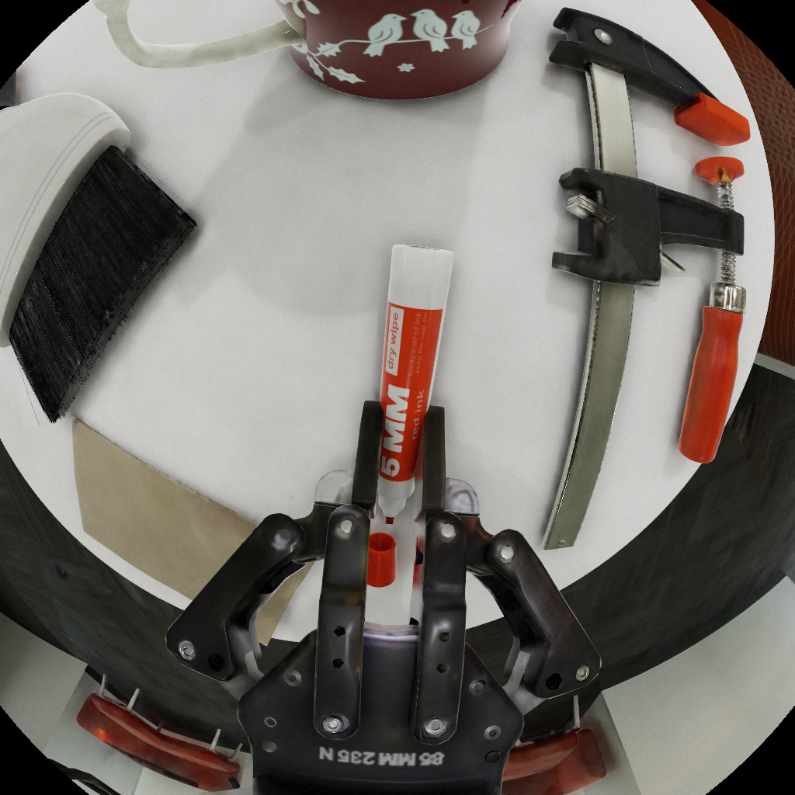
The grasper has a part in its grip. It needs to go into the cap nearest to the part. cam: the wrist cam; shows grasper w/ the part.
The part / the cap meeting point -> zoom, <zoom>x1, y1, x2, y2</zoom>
<zoom>330, 440, 450, 560</zoom>
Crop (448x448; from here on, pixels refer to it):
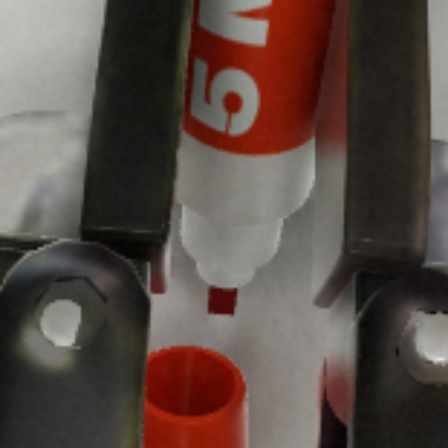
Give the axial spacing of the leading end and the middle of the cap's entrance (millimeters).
13 mm
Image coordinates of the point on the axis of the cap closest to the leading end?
(193, 302)
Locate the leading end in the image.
(221, 305)
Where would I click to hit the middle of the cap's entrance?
(187, 382)
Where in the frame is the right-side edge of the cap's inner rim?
(235, 386)
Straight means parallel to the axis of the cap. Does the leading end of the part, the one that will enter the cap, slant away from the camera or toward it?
away
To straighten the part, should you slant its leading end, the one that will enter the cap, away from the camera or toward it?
toward
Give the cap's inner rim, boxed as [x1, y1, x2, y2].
[139, 351, 235, 416]
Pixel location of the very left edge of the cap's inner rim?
(139, 378)
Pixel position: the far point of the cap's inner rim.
(190, 350)
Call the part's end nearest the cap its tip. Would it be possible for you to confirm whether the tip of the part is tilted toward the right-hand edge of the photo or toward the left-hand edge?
It is tilted toward the left-hand edge.
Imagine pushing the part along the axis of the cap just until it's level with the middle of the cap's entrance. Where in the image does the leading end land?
(214, 385)
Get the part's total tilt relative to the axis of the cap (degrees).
8°
